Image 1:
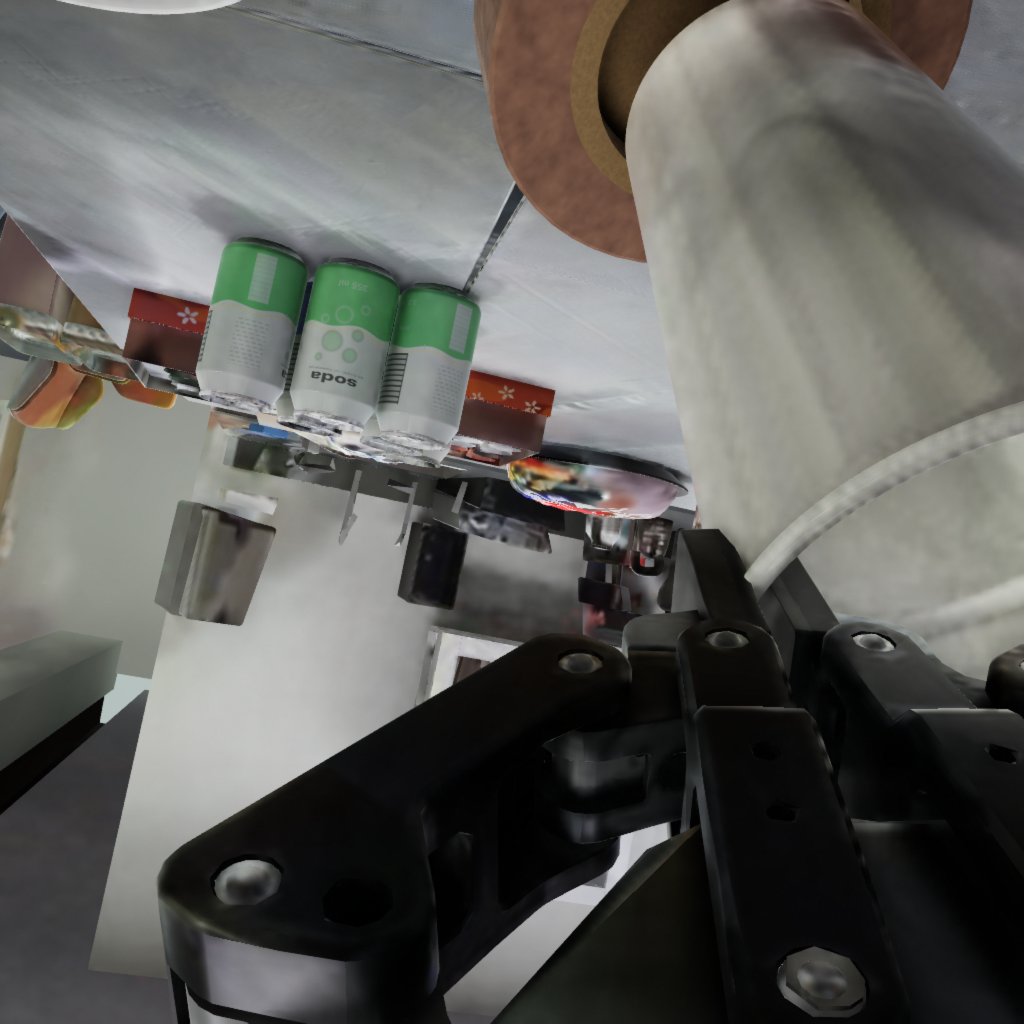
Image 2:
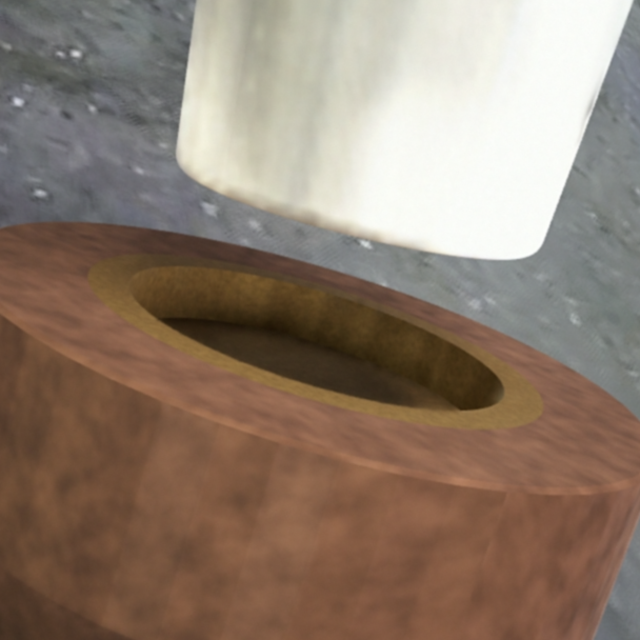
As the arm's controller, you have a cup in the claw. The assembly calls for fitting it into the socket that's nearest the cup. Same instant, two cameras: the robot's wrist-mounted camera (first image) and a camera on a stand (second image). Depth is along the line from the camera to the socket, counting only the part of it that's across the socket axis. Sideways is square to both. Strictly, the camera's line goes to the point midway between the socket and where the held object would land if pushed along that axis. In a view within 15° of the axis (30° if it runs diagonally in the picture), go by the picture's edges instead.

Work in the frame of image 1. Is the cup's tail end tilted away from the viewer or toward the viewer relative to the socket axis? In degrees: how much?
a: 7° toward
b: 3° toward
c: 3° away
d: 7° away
b

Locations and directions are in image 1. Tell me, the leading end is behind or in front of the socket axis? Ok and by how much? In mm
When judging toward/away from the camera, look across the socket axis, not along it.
0 mm
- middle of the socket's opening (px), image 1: (729, 70)
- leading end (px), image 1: (754, 120)
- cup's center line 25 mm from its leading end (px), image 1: (783, 176)
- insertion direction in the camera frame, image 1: [-0.14, -0.78, 0.60]
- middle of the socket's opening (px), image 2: (318, 331)
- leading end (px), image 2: (356, 208)
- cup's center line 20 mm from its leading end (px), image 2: (384, 96)
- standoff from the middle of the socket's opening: 23 mm
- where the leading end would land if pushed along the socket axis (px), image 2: (318, 331)
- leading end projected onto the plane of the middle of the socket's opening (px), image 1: (729, 71)

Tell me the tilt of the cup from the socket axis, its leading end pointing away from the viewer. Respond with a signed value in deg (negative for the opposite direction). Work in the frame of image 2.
0
